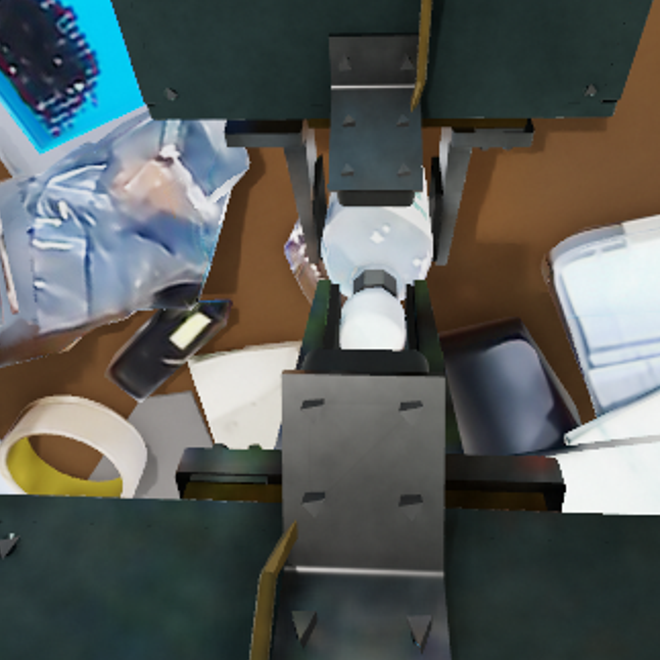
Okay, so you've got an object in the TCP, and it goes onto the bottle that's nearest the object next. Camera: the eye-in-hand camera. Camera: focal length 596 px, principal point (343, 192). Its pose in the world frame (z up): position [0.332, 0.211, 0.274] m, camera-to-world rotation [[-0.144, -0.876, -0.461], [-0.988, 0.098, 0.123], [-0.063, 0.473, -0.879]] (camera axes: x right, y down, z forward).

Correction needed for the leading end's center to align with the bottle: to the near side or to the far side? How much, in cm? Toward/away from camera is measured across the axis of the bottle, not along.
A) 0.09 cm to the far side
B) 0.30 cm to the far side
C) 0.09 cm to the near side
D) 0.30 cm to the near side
B
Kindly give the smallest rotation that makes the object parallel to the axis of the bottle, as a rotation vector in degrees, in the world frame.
[-1, -8, 0]
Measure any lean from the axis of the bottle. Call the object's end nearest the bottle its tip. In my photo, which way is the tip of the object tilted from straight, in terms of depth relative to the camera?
Away from the camera
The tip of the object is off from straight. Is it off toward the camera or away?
away
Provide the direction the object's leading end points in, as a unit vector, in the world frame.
[-0.14, 0.01, -0.99]
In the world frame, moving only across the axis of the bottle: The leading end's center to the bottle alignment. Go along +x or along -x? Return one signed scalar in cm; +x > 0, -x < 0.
-0.31
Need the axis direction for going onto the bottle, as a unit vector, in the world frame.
[0.00, 0.00, -1.00]
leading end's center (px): (372, 318)
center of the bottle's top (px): (375, 303)
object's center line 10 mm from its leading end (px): (372, 334)
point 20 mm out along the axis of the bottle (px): (374, 341)
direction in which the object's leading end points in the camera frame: [0.07, -0.35, 0.94]
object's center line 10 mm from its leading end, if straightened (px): (372, 338)
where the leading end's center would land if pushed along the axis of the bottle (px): (373, 296)
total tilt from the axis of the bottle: 8 degrees
